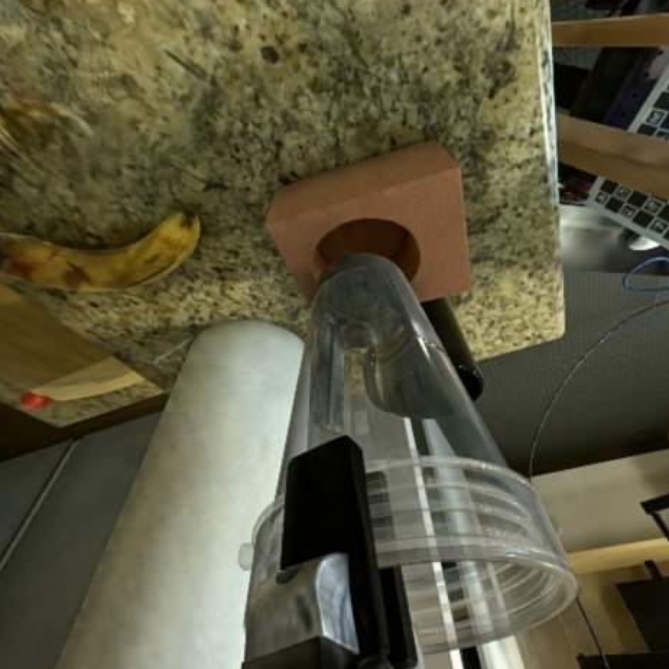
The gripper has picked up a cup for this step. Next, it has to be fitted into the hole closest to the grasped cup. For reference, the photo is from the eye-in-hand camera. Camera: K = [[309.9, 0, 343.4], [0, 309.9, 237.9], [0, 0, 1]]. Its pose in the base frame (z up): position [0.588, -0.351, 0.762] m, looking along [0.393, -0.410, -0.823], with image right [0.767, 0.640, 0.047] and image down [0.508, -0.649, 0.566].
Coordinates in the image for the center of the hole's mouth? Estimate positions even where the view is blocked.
[366, 264]

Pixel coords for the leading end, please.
[360, 290]

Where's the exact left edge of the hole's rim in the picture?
[311, 272]

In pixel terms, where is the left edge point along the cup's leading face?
[316, 297]

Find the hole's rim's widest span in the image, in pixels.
109 px

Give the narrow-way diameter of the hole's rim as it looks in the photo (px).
84 px

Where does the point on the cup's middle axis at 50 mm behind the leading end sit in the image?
[368, 342]

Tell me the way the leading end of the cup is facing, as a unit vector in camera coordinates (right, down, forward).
[-0.05, -0.48, 0.88]

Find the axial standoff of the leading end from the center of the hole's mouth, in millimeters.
6.2 mm

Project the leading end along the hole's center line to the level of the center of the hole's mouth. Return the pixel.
[359, 285]

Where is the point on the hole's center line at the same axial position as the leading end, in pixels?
[367, 270]

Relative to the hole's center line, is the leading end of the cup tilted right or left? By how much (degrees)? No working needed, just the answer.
Left, 1°

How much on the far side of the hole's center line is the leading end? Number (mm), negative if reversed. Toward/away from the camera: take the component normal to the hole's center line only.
19.0

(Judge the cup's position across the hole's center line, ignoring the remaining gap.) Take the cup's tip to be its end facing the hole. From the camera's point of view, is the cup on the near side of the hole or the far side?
The far side.

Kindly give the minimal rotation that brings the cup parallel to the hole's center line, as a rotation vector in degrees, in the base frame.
[5, 4, 0]

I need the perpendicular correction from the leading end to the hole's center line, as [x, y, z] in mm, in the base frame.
[-9.5, 17.9, 0.0]

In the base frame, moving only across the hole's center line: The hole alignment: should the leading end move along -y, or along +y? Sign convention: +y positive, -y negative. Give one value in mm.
17.9

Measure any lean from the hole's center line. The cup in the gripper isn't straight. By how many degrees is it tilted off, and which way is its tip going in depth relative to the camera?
6°, tip away from the camera

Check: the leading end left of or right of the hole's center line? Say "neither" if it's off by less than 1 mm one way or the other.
Left

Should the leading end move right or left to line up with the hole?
Right

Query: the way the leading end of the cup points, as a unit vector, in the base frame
[0.06, -0.08, -0.99]
